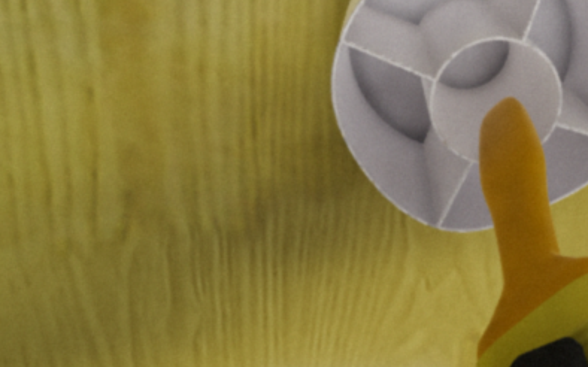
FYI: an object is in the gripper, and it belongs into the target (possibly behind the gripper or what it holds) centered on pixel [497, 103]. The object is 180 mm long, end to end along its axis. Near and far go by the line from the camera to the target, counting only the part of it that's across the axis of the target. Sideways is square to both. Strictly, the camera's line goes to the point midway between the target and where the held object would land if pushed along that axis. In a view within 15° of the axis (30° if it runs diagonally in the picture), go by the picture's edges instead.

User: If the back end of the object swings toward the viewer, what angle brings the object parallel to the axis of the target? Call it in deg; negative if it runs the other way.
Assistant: 3
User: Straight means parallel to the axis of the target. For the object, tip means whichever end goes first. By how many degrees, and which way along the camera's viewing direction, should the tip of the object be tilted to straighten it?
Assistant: 3° away from the camera
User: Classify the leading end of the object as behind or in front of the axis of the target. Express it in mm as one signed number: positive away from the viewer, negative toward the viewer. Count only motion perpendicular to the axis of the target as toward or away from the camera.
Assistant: -0.3
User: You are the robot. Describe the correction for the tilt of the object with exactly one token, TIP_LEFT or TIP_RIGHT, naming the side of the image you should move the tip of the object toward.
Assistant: TIP_LEFT
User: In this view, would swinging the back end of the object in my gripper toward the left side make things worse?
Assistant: Yes
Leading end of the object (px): (500, 108)
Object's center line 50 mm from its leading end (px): (513, 174)
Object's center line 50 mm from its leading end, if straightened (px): (527, 157)
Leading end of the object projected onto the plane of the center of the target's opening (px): (496, 102)
